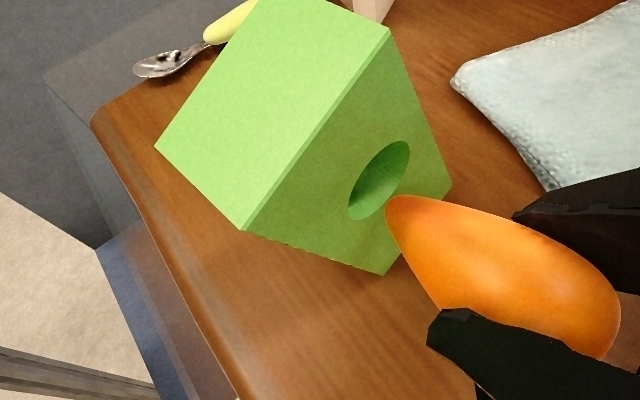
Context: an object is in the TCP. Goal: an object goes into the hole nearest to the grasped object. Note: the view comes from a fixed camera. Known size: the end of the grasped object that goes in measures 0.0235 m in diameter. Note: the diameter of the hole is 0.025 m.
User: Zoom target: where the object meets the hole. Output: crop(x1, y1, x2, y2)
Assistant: crop(250, 10, 640, 400)
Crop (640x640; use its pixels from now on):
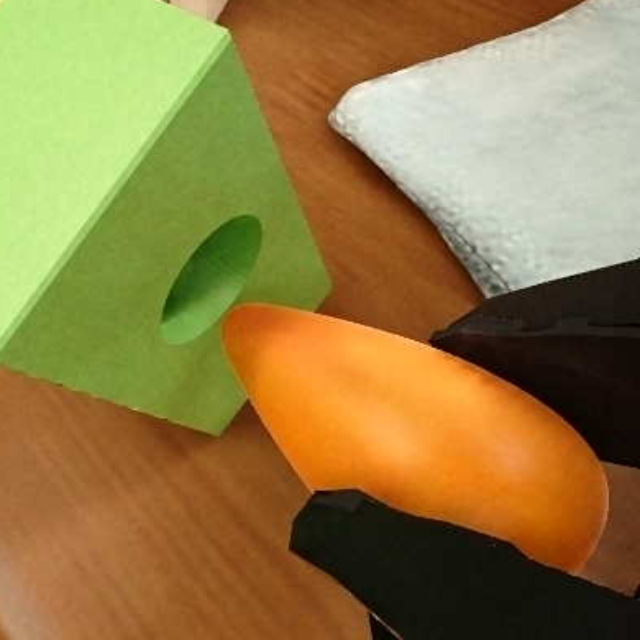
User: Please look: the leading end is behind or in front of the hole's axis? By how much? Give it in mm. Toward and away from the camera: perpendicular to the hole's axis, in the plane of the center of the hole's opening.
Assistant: 6.7 mm behind
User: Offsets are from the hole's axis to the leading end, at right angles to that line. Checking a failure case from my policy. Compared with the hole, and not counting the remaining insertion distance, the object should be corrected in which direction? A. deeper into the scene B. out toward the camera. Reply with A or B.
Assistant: B
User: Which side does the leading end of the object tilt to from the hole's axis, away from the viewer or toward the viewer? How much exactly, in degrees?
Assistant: 1° toward
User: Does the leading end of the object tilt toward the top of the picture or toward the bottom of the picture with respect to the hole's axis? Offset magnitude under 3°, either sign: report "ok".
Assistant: ok
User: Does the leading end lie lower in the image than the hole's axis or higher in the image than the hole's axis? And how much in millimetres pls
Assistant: 3.4 mm lower
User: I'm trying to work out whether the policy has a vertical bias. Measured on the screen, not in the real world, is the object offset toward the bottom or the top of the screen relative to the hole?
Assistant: Bottom
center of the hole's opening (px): x=213, y=282
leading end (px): x=226, y=315
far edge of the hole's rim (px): x=235, y=298
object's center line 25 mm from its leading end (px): x=349, y=406
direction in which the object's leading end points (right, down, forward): [-0.69, -0.56, 0.47]
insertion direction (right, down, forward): [-0.69, -0.54, 0.48]
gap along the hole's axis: 2.7 mm
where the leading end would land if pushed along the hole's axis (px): x=214, y=307
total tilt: 1°
